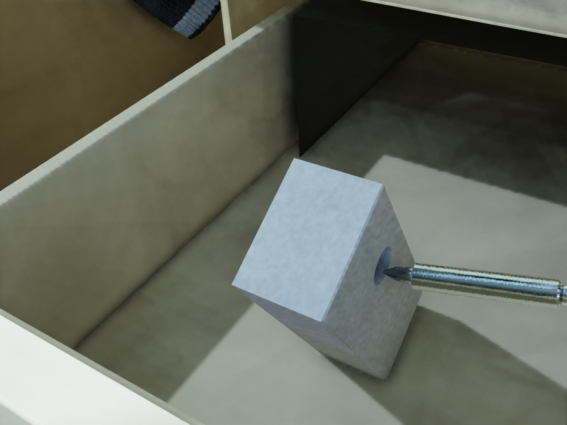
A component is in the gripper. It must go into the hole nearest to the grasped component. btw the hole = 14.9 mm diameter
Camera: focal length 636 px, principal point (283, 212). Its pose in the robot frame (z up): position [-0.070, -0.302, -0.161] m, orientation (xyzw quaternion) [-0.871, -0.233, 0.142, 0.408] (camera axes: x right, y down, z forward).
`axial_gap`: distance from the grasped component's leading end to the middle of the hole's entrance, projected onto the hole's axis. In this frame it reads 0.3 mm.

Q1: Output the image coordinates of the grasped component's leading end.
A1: (383, 272)
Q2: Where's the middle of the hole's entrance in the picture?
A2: (382, 265)
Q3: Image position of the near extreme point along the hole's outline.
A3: (377, 263)
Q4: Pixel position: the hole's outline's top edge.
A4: (389, 245)
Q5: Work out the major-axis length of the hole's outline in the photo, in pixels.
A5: 42 px
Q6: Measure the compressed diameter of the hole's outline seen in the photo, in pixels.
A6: 12 px
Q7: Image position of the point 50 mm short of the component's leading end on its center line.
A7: (533, 291)
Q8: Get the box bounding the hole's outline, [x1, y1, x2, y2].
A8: [373, 246, 391, 285]
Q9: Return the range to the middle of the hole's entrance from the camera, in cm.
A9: 22.8 cm
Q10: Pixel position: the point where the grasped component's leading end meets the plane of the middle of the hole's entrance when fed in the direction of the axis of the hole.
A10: (382, 271)
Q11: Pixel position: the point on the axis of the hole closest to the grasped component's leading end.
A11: (383, 266)
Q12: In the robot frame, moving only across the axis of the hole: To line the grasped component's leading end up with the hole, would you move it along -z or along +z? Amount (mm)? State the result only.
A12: +z, 2.9 mm
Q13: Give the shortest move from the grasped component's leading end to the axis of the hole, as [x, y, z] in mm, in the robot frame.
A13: [0.0, 0.0, 2.9]
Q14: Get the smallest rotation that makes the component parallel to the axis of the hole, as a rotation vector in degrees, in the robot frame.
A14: [0, 10, -8]
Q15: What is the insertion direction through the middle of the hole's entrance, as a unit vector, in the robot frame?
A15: [-1.00, 0.00, 0.00]
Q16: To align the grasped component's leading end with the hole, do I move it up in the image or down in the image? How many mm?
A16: up, 2.1 mm
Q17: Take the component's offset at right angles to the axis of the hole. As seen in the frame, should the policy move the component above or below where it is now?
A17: Above
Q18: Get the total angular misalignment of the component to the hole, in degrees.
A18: 12.3°
